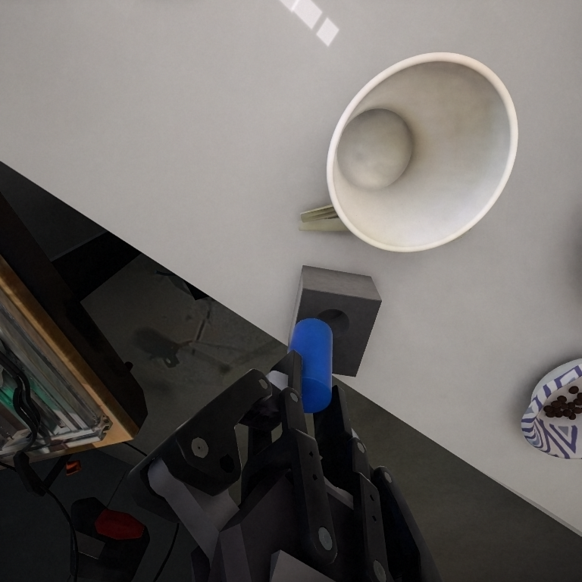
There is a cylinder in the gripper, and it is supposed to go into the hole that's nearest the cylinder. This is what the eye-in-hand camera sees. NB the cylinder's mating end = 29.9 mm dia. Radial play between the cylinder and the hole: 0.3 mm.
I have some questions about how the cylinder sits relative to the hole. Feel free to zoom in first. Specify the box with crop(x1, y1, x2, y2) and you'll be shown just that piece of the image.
crop(200, 250, 400, 450)
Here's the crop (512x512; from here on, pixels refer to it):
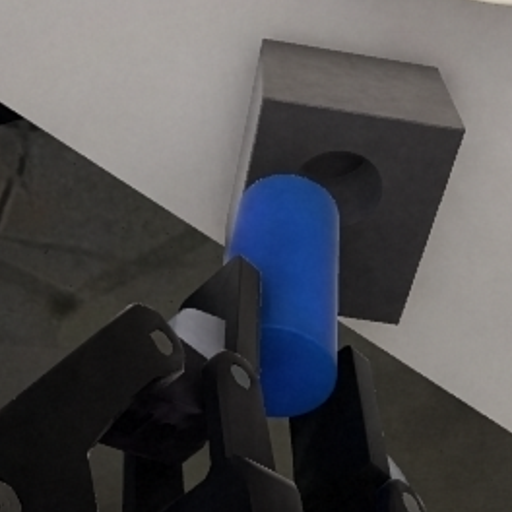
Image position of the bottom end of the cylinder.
(287, 216)
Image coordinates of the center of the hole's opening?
(336, 189)
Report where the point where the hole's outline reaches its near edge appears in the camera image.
(333, 150)
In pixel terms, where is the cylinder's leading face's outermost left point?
(237, 218)
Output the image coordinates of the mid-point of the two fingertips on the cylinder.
(273, 329)
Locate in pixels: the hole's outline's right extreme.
(382, 185)
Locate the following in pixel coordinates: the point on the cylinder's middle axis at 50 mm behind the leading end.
(275, 343)
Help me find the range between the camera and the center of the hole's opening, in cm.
27.5 cm
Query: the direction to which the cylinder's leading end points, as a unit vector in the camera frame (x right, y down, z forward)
[0.12, -0.49, 0.87]
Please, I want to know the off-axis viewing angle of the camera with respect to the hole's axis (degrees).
34 degrees
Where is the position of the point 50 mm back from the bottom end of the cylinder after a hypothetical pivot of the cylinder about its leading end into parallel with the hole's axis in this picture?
(293, 339)
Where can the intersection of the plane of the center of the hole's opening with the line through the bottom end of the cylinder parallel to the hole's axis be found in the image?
(284, 154)
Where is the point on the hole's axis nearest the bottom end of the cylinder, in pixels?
(346, 254)
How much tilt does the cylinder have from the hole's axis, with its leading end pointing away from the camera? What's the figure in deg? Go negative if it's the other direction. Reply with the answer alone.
-1
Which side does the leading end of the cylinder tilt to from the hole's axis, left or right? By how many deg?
Right, 5 degrees
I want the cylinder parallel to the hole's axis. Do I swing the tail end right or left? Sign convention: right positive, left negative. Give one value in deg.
5
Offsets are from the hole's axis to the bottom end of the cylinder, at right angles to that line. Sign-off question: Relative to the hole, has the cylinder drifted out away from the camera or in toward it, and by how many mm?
In toward the camera, 15.5 mm
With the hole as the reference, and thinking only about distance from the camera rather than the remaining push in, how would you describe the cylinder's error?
Closer to the camera than the target
